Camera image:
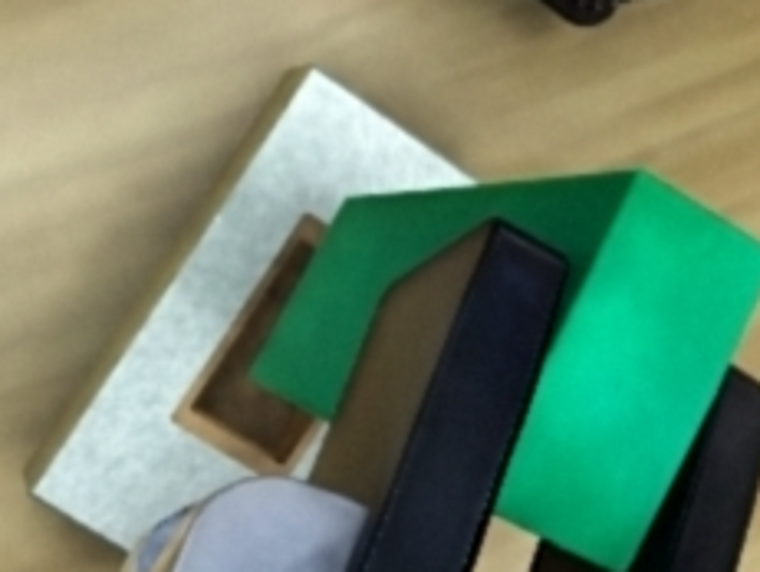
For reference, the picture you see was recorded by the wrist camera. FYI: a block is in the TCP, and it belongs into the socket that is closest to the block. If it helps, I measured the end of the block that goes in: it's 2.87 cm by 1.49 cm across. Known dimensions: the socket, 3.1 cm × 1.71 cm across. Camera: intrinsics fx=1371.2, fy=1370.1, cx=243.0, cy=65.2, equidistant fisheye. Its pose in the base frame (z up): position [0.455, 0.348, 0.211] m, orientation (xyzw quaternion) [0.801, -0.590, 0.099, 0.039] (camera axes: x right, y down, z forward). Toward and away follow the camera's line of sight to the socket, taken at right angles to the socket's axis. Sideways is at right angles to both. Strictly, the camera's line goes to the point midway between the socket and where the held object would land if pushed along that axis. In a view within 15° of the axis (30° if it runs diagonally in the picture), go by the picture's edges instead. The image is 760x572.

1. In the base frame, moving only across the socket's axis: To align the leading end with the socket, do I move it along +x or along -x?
-x
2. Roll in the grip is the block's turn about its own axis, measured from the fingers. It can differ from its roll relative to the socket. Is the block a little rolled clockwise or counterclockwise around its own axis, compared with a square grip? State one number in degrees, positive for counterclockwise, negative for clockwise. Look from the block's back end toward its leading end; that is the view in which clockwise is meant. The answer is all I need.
+1
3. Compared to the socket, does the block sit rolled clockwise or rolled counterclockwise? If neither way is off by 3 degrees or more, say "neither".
Counterclockwise
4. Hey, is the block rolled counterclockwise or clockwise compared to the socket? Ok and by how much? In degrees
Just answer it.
Counterclockwise, 4 degrees
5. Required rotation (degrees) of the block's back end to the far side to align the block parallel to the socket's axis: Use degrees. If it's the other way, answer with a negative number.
+3
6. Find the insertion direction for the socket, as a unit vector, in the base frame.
[0.00, 0.00, -1.00]
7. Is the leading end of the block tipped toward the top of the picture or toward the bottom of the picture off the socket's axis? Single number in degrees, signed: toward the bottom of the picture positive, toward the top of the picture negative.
+3
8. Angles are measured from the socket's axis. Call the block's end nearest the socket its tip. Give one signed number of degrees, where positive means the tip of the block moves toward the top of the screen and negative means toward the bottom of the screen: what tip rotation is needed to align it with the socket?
3
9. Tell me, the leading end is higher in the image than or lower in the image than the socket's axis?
Higher
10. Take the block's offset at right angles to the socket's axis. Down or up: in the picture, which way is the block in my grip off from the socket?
up
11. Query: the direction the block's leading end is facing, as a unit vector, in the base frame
[-0.05, -0.04, -1.00]
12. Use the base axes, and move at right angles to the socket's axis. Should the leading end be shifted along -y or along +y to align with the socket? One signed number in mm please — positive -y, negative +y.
-1.3
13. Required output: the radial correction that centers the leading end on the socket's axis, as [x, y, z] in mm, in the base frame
[-8.3, 1.3, 0.0]
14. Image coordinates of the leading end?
(342, 310)
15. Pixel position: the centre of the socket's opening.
(293, 351)
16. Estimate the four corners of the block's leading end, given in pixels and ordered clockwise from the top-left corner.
(345, 194), (434, 245), (338, 425), (246, 376)
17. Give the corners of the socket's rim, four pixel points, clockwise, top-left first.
(304, 232), (395, 294), (283, 467), (188, 408)
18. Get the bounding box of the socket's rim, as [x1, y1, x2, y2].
[188, 232, 395, 467]
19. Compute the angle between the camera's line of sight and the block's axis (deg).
15 degrees
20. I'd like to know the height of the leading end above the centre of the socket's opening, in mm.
13.1 mm
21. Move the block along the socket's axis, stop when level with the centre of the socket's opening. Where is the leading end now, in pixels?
(317, 300)
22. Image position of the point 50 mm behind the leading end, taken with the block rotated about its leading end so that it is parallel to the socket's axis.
(473, 366)
